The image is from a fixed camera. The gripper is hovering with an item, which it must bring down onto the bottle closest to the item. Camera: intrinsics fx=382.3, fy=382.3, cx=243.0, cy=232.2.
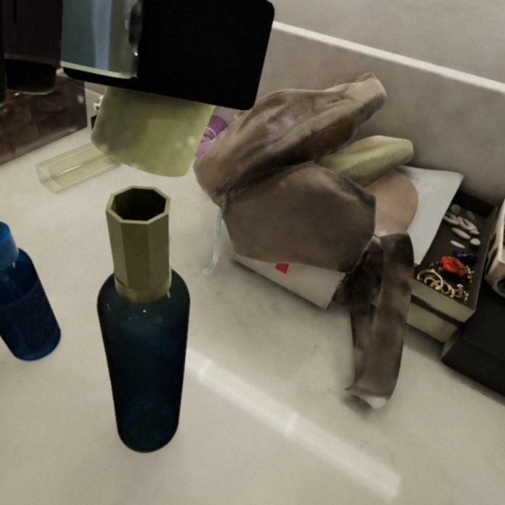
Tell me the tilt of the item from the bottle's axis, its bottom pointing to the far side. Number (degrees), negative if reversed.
-16
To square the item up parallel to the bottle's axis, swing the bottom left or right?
right
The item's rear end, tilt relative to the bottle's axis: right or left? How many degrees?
21° right
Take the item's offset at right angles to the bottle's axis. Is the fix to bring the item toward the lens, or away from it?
Away from the lens, 12.3 mm.
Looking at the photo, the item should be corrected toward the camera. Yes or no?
No
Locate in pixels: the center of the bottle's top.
(139, 203)
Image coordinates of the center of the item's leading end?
(139, 158)
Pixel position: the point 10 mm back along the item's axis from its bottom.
(152, 121)
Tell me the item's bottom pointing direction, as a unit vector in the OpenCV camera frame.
[-0.40, 0.86, 0.31]
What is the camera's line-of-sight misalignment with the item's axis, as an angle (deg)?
76
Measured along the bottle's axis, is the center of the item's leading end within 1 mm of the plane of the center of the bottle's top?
no
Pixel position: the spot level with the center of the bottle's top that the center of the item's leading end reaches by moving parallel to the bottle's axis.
(144, 229)
